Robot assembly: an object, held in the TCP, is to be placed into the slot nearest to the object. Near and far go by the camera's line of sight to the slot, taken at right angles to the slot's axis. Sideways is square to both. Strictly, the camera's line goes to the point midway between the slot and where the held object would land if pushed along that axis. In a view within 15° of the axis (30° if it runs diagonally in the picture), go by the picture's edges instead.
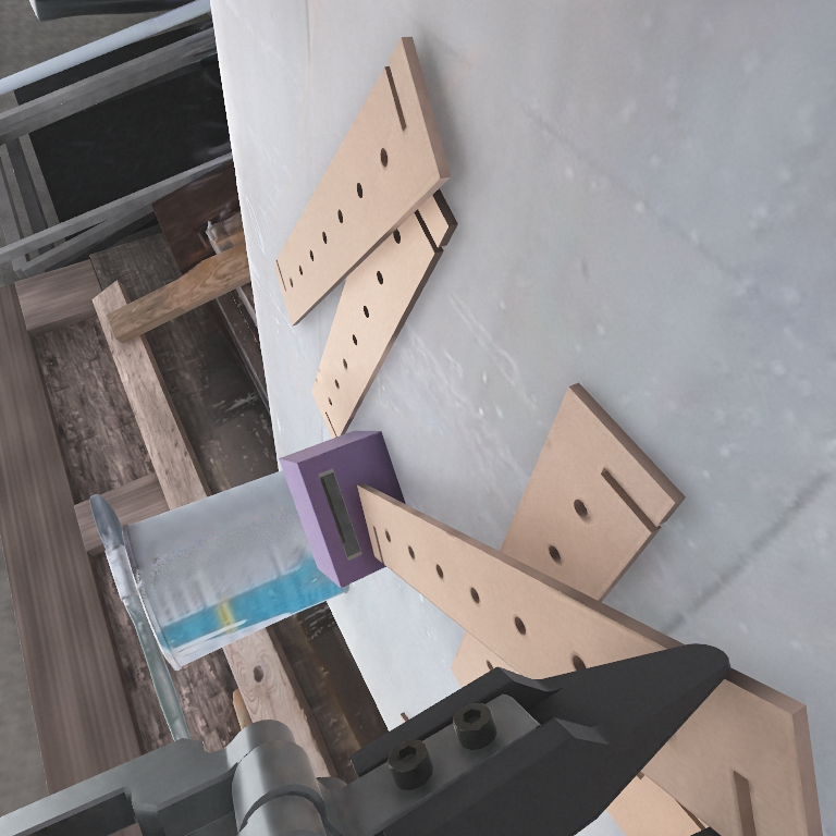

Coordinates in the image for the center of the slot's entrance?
(340, 514)
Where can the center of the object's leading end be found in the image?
(369, 520)
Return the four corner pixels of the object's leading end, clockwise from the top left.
(357, 485), (363, 482), (380, 554), (374, 557)
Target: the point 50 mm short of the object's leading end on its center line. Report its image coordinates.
(413, 549)
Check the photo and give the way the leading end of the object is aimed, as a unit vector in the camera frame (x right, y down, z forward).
[-0.40, -0.06, 0.91]
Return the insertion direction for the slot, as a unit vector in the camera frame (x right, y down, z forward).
[-0.40, 0.01, 0.92]
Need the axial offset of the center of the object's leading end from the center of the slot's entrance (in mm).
1.4 mm
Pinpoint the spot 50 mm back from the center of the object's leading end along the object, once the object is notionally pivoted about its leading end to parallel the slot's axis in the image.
(413, 539)
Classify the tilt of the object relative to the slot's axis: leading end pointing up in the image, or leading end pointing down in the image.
Up
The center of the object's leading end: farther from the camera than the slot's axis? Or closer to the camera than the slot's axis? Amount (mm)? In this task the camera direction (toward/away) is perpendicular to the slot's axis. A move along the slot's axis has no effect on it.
Farther, 12.7 mm
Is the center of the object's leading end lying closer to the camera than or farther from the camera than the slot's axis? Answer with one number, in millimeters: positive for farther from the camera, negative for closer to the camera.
12.7
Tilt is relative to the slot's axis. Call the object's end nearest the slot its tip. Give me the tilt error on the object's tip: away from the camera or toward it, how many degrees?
Toward the camera, 2°
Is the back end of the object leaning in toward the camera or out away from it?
away
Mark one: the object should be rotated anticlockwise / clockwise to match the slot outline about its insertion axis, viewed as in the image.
anticlockwise
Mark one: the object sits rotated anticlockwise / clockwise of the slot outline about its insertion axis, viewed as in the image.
clockwise
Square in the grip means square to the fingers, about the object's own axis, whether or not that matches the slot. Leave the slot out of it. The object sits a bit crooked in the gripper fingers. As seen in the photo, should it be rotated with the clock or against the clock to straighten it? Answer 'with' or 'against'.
against
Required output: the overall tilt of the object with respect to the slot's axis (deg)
4°
